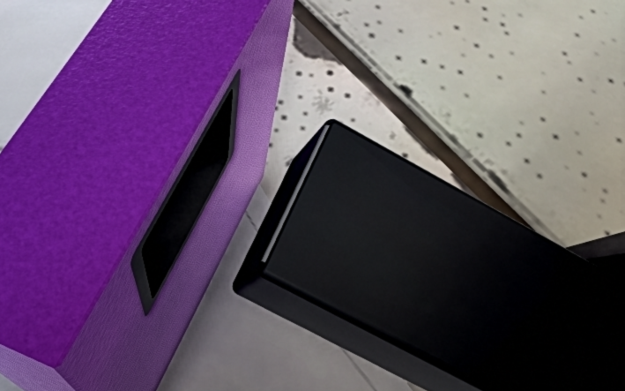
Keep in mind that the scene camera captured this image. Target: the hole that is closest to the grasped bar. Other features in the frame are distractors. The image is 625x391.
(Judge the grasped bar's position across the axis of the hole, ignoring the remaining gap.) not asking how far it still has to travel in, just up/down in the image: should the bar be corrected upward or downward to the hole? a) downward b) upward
a
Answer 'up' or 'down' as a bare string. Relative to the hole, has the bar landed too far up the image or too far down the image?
up
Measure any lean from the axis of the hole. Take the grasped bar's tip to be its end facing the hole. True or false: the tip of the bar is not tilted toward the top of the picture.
False
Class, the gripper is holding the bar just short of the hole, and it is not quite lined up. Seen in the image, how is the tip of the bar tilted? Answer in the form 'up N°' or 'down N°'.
up 5°
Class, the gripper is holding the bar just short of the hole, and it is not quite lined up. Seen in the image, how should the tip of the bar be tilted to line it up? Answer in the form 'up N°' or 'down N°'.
down 5°
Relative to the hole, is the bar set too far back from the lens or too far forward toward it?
Too far forward toward the lens, 6 mm.
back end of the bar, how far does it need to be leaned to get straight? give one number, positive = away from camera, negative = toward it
-12°
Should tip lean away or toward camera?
away
